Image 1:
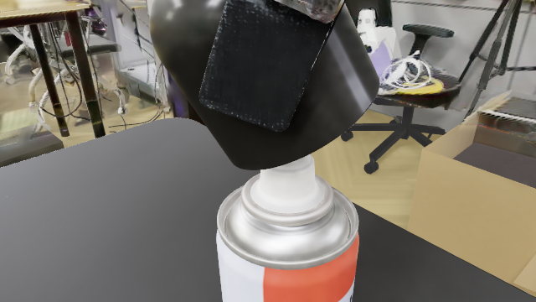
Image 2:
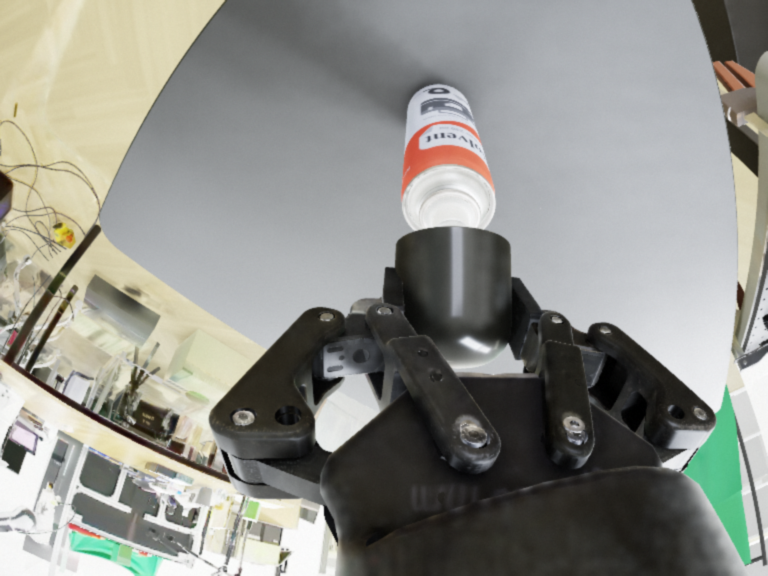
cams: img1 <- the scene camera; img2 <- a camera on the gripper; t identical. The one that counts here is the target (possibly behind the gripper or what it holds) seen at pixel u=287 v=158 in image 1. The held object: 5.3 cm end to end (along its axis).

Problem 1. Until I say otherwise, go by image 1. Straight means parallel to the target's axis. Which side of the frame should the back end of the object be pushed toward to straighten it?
Right

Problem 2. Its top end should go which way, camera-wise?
Away from the camera.

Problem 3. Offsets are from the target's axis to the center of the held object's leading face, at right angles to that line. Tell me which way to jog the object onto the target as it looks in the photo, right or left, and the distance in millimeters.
Left, 3.8 millimeters

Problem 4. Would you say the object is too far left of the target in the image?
No

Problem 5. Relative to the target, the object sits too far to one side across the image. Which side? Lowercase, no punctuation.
right

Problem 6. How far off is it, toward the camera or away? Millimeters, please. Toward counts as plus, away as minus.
-0.8 mm

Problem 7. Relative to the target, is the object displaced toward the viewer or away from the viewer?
Away from the viewer
